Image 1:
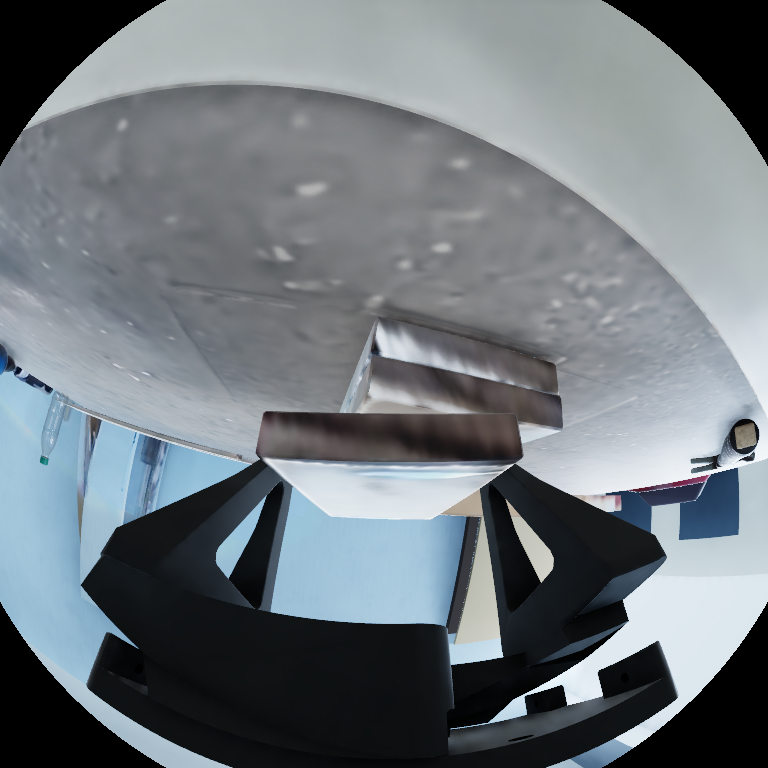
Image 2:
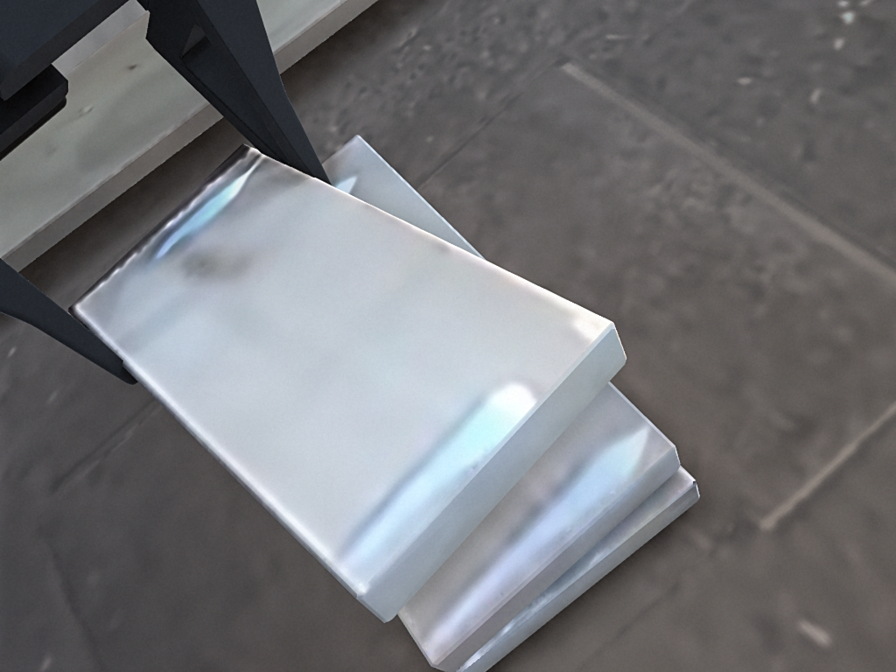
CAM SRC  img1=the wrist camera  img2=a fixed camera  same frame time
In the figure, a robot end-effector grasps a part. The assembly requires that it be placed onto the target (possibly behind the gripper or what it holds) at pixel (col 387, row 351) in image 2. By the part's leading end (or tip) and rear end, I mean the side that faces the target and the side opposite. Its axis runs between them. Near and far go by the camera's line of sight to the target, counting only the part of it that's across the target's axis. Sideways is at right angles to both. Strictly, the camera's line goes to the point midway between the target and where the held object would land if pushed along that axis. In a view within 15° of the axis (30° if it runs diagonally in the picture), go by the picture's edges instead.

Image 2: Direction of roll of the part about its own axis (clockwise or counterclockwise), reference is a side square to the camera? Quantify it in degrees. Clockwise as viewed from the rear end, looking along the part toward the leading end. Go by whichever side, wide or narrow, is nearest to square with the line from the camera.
Counterclockwise, 10°
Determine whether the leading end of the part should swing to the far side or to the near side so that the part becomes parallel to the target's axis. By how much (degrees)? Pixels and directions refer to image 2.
Far side, 10°
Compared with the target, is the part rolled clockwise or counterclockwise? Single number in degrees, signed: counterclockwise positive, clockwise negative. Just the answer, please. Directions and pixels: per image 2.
+12
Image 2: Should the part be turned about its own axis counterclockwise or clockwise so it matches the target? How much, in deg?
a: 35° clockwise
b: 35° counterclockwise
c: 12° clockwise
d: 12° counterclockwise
c
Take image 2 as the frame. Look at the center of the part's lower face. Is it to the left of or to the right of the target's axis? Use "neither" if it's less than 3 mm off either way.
Left
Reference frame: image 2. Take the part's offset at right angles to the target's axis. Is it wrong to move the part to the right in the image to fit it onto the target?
No
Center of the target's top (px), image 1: [409, 449]
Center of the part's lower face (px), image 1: [383, 476]
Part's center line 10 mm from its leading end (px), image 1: [383, 495]
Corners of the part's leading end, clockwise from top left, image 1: [260, 405], [516, 412], [431, 500], [330, 498]
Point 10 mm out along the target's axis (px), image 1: [407, 467]
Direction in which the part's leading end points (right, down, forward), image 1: [0.02, -0.86, 0.52]
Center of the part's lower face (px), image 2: [313, 344]
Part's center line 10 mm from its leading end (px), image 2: [295, 322]
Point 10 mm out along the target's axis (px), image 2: [373, 335]
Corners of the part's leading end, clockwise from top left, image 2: [93, 334], [266, 174], [629, 361], [394, 634]
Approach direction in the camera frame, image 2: [0.32, 0.45, 0.84]
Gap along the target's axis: 0.0172 m
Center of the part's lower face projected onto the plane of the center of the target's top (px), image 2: [340, 371]
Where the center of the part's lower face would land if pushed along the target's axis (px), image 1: [387, 444]
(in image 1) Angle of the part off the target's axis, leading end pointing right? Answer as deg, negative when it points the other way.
-6
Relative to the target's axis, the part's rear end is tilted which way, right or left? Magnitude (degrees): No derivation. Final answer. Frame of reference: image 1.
Right, 6°
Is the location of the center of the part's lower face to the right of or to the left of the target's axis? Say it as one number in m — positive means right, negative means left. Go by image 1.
-0.0122
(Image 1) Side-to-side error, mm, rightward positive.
-12.2 mm
